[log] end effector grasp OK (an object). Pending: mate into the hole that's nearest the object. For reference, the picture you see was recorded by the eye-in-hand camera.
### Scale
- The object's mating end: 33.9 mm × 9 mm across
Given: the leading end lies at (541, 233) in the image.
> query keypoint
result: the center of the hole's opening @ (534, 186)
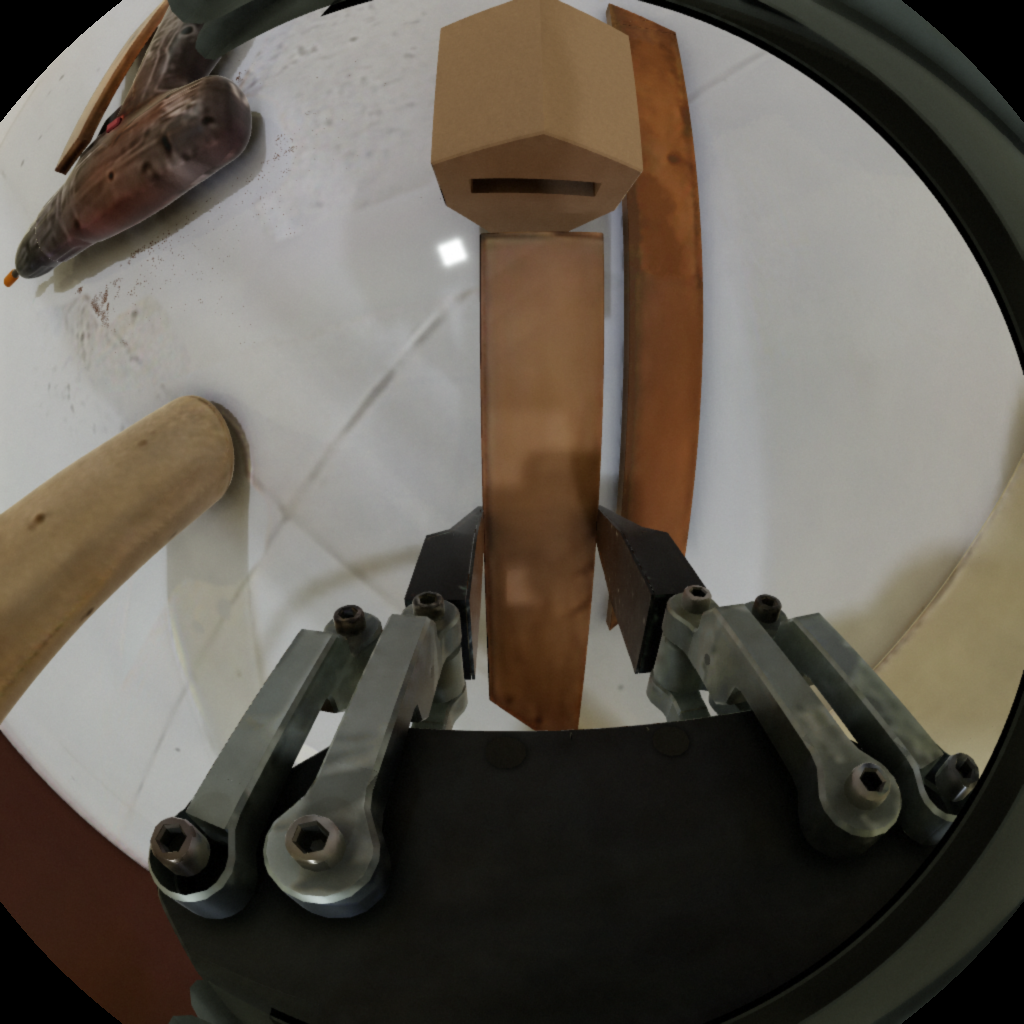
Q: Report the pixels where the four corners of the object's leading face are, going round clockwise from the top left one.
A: (480, 229), (603, 232), (597, 240), (481, 238)
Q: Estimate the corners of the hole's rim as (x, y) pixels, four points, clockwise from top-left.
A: (468, 178), (602, 183), (594, 196), (471, 193)
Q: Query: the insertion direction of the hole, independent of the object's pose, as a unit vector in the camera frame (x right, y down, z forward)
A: [0.00, -0.96, -0.29]
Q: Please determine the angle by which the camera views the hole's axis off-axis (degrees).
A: 65°
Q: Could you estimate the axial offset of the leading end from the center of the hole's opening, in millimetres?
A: 13 mm
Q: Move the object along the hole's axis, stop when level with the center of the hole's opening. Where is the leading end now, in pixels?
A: (540, 195)
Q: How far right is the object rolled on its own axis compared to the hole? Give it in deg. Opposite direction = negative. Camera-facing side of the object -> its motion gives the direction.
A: 0
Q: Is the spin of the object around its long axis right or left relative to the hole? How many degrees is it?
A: 0°
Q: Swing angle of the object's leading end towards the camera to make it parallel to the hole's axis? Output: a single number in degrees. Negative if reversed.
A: -1
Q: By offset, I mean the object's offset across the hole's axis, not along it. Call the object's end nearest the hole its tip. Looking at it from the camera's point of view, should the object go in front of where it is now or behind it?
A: front
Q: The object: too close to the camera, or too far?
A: Too far
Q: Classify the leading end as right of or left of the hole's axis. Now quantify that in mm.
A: Right, 2 mm
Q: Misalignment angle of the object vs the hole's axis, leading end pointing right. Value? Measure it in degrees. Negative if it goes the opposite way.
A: 0
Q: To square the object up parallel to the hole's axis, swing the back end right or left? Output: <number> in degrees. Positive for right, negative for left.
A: 0
